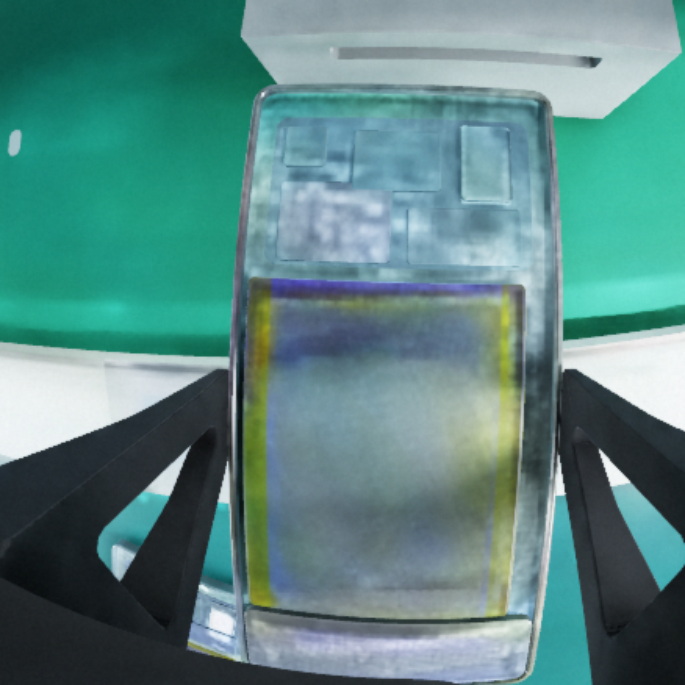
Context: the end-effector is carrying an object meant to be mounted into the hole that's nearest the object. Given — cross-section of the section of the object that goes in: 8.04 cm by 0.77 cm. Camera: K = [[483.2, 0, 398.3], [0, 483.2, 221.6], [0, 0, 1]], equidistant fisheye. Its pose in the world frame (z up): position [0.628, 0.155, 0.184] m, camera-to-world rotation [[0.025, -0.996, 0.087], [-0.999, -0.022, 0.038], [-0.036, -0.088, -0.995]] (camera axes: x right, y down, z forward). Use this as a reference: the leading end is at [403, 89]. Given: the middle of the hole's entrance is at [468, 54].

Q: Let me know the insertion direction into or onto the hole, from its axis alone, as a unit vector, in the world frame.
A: [1.00, 0.00, 0.00]
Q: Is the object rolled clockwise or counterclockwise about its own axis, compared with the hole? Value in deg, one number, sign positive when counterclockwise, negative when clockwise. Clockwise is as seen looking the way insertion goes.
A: -2
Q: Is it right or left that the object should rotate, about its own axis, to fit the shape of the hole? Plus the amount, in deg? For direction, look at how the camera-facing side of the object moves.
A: 2° left
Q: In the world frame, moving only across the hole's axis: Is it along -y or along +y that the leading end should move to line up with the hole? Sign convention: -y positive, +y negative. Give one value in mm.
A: 18.5
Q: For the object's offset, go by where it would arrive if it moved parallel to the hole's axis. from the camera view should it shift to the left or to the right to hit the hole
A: to the right
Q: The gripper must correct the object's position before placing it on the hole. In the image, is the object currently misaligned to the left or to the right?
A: To the left
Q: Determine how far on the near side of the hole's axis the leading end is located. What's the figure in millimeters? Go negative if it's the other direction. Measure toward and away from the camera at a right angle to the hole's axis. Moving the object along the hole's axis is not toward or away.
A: 8.4
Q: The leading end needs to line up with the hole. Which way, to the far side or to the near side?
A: far side
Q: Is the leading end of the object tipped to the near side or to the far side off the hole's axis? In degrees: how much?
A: 8° to the far side
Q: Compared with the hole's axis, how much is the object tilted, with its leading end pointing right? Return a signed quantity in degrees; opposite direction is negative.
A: 0
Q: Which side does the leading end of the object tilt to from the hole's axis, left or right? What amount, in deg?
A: 0°
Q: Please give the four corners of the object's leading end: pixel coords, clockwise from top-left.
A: [262, 83], [545, 89], [538, 102], [269, 95]
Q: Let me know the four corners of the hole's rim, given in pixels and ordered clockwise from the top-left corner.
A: [328, 47], [603, 58], [594, 68], [333, 59]
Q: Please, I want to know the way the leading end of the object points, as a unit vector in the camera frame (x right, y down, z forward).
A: [0.03, -0.97, 0.22]
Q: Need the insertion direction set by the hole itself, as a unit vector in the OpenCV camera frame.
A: [0.02, -1.00, 0.09]
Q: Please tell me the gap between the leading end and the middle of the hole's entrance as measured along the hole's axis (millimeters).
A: 14.6
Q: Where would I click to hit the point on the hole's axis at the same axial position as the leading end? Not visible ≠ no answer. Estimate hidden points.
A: [469, 100]
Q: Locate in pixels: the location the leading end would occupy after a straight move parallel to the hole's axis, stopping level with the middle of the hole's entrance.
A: [404, 41]
